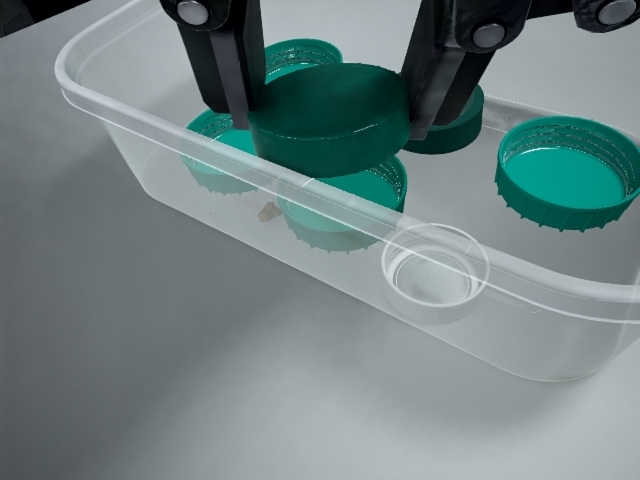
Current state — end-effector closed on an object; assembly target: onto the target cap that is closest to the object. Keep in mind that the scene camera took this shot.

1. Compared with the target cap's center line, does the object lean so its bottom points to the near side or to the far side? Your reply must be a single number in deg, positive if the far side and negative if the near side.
-8.5

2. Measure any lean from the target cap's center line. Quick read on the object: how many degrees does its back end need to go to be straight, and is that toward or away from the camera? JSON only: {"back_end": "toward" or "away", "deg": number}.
{"back_end": "toward", "deg": 8.5}

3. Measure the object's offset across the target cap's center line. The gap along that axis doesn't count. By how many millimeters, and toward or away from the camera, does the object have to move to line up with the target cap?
6 mm away from the camera.

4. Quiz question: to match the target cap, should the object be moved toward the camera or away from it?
Away from it

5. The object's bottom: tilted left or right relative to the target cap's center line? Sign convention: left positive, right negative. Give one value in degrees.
-0.2

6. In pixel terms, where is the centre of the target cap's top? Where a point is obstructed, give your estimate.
(340, 181)

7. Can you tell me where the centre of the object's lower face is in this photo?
(331, 132)

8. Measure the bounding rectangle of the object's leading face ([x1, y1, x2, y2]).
[254, 96, 411, 178]

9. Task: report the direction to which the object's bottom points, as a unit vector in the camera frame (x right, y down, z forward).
[0.13, 0.73, 0.67]

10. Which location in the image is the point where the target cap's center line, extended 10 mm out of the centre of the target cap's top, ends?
(337, 156)

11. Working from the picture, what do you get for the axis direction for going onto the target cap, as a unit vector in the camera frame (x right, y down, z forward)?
[0.12, 0.63, 0.77]

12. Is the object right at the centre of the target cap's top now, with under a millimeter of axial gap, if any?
no

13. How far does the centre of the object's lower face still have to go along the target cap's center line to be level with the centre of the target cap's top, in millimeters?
23 mm

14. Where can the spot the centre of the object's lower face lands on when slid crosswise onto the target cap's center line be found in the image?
(333, 118)

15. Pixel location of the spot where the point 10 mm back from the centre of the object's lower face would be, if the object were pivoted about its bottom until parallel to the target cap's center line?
(327, 99)

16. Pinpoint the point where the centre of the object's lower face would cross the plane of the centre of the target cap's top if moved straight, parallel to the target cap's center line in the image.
(338, 194)
